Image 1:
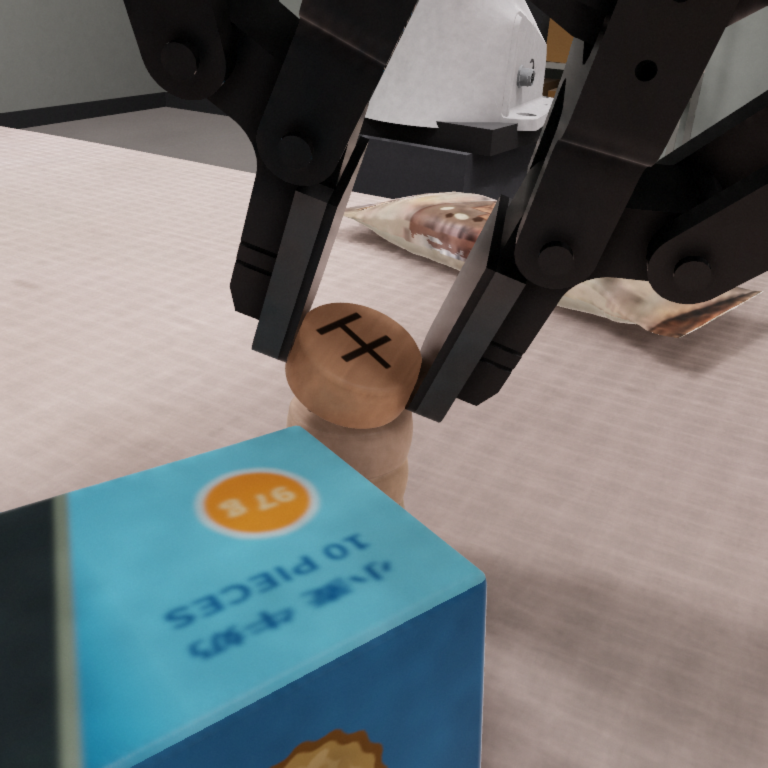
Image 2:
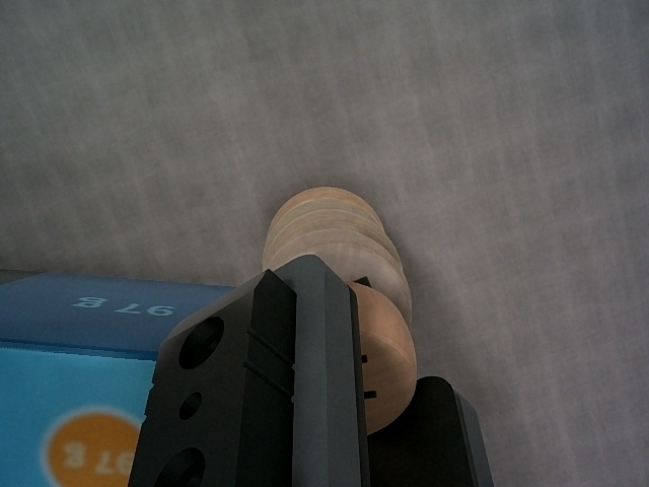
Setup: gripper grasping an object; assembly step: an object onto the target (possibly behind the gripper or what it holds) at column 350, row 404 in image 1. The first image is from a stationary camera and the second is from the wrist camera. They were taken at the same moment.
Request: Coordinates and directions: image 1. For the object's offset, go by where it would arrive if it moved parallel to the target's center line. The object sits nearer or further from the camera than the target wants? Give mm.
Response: Nearer, 2.0 mm.
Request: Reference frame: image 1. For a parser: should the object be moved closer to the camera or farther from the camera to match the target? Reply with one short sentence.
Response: It should be moved farther from the camera.
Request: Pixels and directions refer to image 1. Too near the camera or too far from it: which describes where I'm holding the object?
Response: Too near the camera.
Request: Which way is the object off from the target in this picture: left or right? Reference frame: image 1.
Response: left
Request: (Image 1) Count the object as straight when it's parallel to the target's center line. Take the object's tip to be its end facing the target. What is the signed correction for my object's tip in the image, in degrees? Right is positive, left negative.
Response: 16°
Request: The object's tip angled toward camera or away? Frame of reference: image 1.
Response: away
